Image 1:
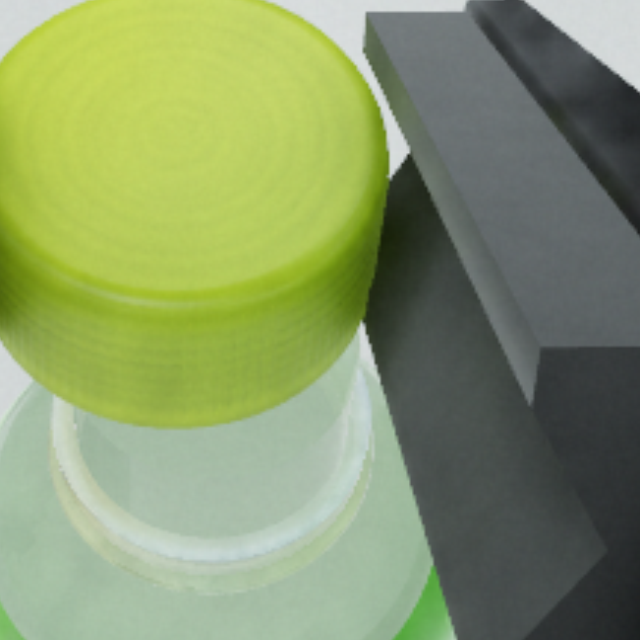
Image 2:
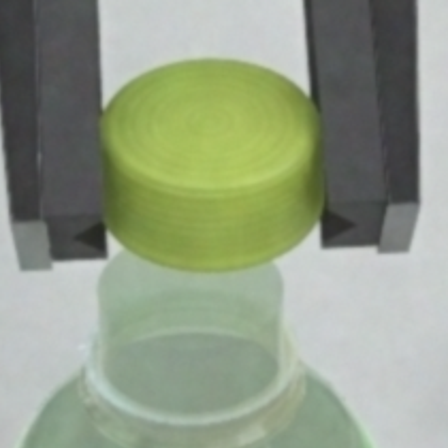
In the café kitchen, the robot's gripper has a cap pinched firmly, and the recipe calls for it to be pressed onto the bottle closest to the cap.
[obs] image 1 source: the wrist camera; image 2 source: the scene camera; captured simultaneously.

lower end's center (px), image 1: (176, 260)
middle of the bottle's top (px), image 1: (212, 345)
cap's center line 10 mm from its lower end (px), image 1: (175, 164)
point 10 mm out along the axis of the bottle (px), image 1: (214, 274)
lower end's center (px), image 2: (211, 196)
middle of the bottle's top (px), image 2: (190, 287)
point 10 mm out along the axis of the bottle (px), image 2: (189, 229)
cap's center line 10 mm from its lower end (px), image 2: (209, 138)
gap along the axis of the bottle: 14.2 mm
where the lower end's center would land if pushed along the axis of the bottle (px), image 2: (212, 279)
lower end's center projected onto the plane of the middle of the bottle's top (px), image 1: (177, 363)
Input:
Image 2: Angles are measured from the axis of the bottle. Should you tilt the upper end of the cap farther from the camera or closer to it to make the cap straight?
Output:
farther
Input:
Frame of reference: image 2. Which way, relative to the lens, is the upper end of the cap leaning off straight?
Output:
Toward the lens
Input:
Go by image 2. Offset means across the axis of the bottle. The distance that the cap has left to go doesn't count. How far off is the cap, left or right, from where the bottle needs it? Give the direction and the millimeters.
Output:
3.0 mm right
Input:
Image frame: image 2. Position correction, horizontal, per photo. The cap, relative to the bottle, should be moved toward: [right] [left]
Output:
Left
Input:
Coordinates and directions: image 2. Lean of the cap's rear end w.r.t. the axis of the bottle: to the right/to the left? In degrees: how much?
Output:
0 deg
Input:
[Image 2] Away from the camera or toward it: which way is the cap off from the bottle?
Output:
away
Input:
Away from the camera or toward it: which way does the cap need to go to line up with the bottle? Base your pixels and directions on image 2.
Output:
toward
